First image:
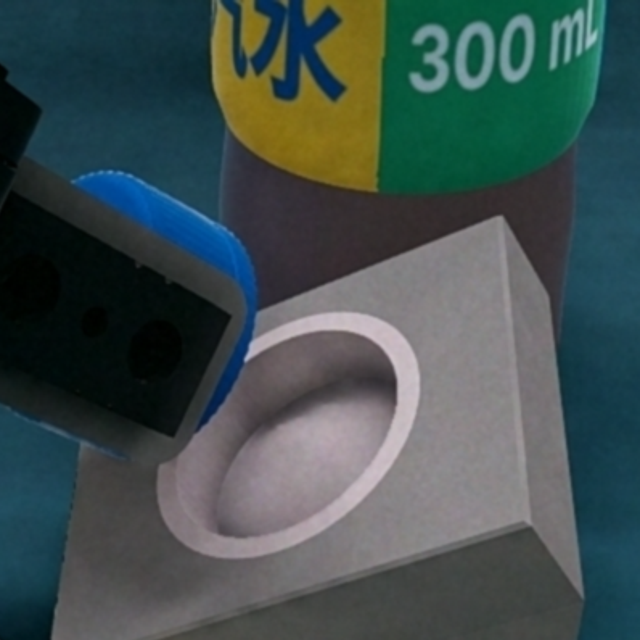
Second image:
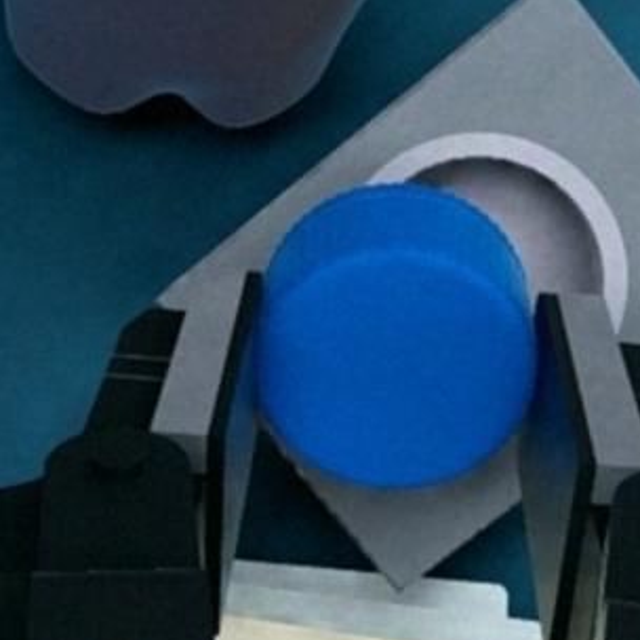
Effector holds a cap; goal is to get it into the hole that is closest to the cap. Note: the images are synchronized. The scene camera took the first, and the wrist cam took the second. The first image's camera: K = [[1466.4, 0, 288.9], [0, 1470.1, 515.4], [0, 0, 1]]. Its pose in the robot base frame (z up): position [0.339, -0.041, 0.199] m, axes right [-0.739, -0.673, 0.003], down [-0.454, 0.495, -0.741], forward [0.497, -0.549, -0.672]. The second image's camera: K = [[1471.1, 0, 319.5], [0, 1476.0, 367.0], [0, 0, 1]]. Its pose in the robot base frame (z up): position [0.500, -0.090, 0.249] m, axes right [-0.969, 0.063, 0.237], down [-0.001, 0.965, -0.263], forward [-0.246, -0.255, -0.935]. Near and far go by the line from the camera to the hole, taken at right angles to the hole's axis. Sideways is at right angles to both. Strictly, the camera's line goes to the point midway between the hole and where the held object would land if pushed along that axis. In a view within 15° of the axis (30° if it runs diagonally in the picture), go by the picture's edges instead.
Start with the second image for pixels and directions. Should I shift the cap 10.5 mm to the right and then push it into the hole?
No. Swing the cap's tail end 19.0 degrees toward the top of the picture, pivoting on its leading end. Then make that move, and guide it straight in.

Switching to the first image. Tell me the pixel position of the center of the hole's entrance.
[283, 430]

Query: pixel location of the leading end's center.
[164, 340]

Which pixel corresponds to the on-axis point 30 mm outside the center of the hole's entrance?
[148, 270]

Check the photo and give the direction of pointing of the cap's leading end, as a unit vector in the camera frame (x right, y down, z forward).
[0.65, 0.26, 0.71]

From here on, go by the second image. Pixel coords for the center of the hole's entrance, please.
[476, 284]

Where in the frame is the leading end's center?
[394, 305]

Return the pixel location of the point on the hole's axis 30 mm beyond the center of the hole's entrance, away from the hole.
[494, 323]

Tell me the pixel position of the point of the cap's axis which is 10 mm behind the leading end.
[394, 347]

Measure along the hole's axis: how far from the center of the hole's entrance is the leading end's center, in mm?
15.0 mm

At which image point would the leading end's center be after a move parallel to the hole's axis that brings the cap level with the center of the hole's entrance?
[393, 287]

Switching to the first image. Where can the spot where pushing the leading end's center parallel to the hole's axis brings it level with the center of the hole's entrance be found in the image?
[228, 413]

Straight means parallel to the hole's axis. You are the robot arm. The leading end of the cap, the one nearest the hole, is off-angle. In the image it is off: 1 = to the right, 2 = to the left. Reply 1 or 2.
1

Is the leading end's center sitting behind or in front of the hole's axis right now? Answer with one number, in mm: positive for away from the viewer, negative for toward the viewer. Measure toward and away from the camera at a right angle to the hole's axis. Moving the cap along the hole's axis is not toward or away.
9.7

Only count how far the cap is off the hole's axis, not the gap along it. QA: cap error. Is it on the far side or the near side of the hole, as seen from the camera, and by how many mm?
Far side, 9.7 mm
